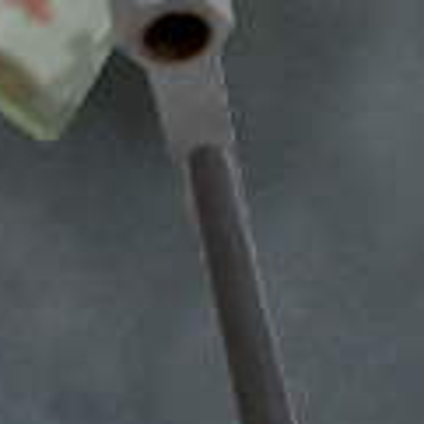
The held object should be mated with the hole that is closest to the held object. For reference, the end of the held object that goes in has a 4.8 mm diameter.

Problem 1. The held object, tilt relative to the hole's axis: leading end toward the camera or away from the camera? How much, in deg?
13° away
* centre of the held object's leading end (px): (205, 156)
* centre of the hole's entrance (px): (176, 37)
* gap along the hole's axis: 14.8 mm
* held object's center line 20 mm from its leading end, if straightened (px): (246, 332)
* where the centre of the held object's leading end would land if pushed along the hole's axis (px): (176, 34)
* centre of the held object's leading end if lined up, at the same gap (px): (205, 158)
